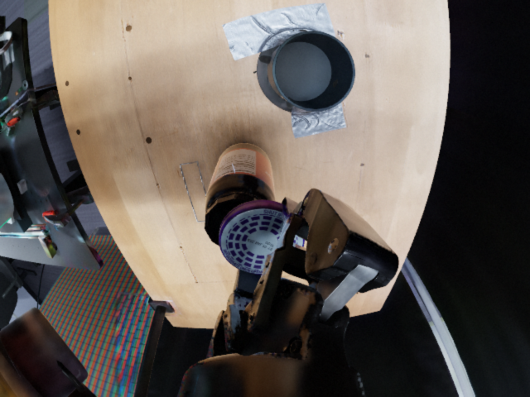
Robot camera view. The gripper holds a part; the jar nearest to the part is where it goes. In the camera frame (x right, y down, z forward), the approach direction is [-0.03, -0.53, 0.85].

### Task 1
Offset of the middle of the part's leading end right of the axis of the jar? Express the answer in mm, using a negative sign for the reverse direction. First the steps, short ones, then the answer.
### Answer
Leading end at (261,237), jar at (238,228)
Gap along the axis ≈ 18.7 mm
Pushed straight on, it lands at (261,222)
Its miss has a component of 23.0 px right
Scale that way ≈ 1.16 px/mm
Offset = 23.0 / 1.16 = 19.8 mm
So: +19.8
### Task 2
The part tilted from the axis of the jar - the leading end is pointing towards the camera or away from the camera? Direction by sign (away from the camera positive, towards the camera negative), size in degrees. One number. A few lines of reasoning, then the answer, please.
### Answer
Leading end at (261,237)
10 mm back along its center line: (262,245)
If it were straight, that would be at (261,246)
The difference has a component of 0.9 px towards the camera
At about 0.96 px/mm, that's 0.9 / 0.96 = 0.9 mm
Its tail end leans asin(0.9 / 10) = 5° that way, so its leading end points away from the camera
So: +5
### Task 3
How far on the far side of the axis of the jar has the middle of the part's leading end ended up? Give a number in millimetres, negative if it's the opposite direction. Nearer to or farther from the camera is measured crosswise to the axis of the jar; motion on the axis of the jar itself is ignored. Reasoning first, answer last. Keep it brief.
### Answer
Leading end at (261,237), jar at (238,228)
Gap along the axis ≈ 18.7 mm
Pushed straight on, it lands at (261,222)
Its miss has a component of 6.5 px towards the camera
Scale that way ≈ 0.91 px/mm
Offset = 6.5 / 0.91 = 7.1 mm
So: -7.1
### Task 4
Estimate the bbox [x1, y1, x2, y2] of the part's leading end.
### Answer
[219, 199, 303, 268]
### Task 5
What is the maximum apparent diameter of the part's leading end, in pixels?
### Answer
85 px
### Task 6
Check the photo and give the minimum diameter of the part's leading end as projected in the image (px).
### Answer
68 px
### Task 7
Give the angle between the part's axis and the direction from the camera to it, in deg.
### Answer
36°
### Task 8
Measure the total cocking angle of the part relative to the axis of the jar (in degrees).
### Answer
6°
